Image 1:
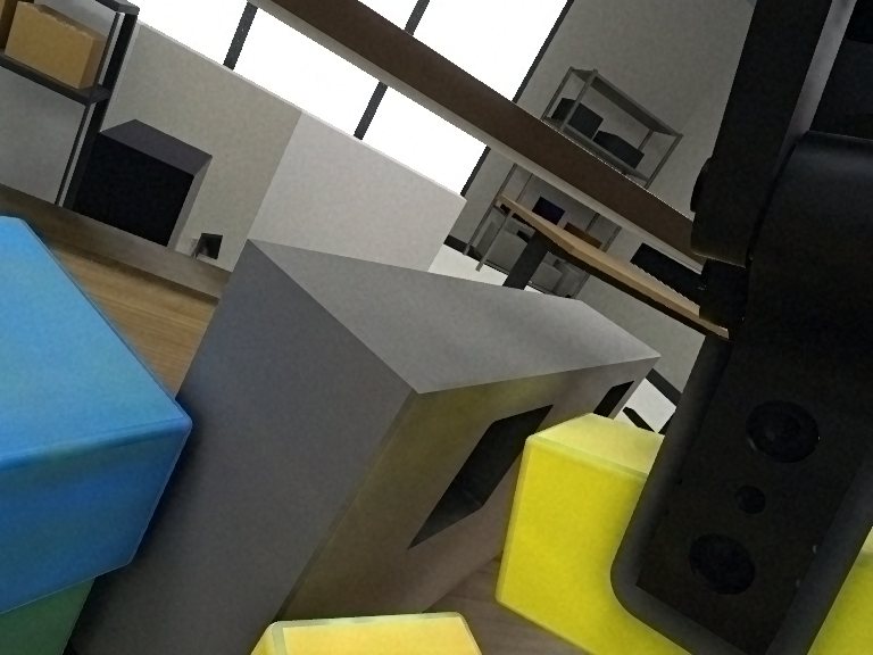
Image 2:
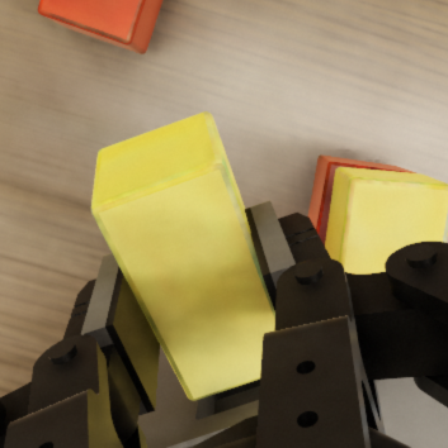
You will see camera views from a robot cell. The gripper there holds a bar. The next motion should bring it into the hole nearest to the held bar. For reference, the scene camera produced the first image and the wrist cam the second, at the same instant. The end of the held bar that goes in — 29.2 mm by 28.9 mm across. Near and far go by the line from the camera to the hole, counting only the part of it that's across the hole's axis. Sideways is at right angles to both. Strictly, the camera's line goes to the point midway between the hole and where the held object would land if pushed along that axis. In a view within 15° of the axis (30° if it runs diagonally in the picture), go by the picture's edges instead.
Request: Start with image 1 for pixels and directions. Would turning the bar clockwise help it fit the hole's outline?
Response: Yes.
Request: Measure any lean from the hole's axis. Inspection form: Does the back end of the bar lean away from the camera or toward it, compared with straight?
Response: The back end leans 12.2° toward the camera.
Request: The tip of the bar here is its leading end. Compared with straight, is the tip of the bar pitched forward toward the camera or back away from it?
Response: The tip is pitched back away from the camera.
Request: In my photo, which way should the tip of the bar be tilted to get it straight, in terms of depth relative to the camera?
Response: Toward the camera
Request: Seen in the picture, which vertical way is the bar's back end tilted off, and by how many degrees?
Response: Up, 19.0°
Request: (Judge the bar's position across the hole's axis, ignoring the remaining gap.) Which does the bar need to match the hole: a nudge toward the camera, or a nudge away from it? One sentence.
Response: It needs a nudge away from the camera.
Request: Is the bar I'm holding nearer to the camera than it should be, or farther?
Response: It's nearer than it should be.
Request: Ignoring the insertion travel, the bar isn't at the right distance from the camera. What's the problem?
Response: It's too close to the camera.
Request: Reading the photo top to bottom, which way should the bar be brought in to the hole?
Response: Toward the bottom
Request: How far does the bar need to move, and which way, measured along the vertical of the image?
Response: 3.8 mm toward the bottom
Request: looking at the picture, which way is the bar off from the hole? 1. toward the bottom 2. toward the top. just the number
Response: 2
